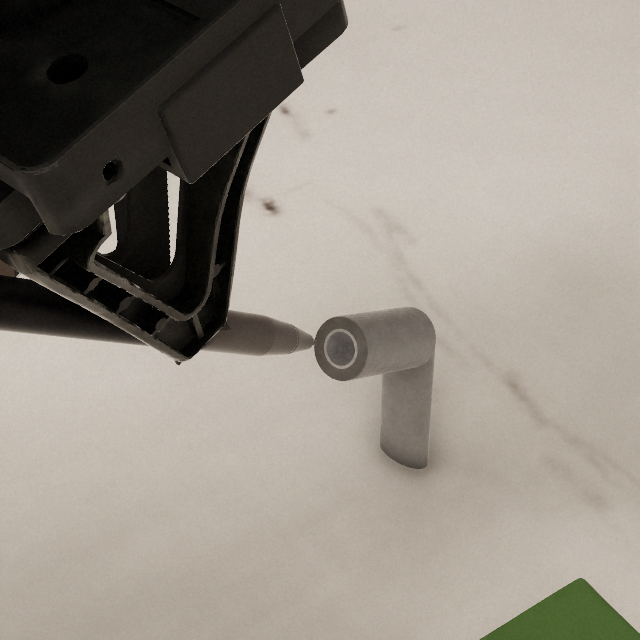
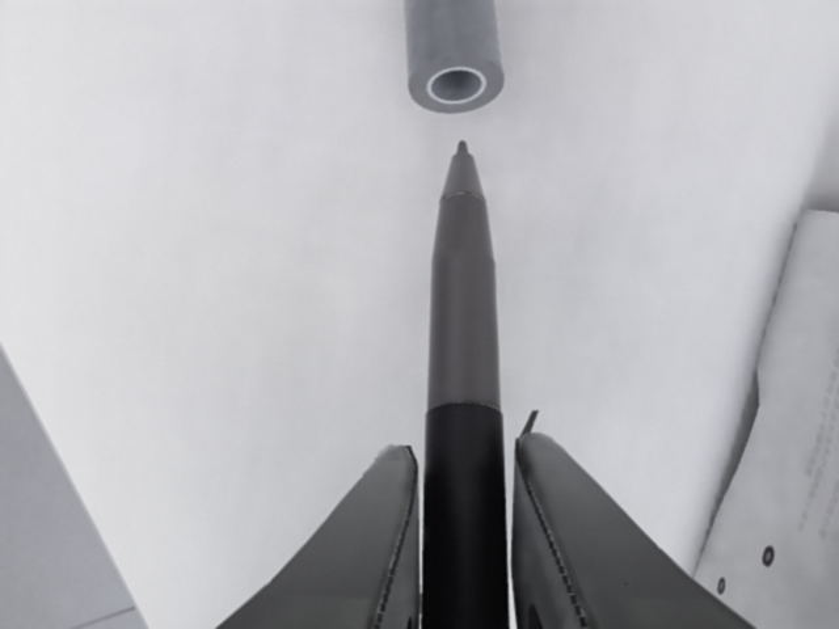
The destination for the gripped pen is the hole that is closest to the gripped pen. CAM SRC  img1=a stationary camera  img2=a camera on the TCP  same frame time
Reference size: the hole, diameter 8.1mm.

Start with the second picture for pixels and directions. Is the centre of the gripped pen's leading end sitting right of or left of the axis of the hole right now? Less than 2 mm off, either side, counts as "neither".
neither
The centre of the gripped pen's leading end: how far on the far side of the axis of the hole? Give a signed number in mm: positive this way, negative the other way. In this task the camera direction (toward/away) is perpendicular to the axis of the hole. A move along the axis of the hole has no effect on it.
-2.8
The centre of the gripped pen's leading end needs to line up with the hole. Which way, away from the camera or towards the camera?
Away
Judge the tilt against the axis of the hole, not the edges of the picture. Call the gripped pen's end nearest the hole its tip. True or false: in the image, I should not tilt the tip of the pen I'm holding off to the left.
False
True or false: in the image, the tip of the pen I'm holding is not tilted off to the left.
True
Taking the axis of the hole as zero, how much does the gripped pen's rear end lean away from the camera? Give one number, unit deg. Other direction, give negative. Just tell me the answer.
-9
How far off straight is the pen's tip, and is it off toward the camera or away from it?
9°, away from the camera
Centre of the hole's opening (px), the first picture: (340, 348)
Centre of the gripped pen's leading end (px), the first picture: (316, 342)
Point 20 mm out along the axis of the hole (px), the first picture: (291, 357)
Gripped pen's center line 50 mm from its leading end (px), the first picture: (174, 324)
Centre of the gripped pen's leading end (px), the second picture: (462, 141)
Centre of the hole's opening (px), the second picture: (456, 86)
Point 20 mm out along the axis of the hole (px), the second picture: (466, 198)
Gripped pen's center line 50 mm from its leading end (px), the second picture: (464, 469)
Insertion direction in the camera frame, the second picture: [-0.06, -0.95, 0.30]
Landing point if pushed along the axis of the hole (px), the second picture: (456, 75)
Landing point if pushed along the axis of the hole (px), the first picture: (344, 338)
